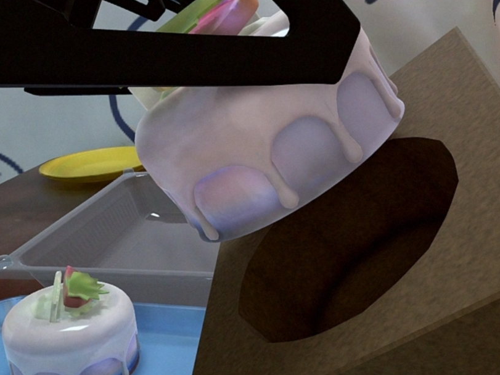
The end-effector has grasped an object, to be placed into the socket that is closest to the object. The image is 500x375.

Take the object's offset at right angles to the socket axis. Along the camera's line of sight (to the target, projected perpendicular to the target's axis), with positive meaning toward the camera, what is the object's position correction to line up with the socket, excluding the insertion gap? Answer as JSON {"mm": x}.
{"mm": 17.7}

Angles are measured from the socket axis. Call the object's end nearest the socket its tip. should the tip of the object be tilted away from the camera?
yes

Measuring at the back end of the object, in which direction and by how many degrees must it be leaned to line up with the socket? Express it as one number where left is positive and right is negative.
+10°

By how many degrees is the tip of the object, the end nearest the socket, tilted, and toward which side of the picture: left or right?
10° to the left
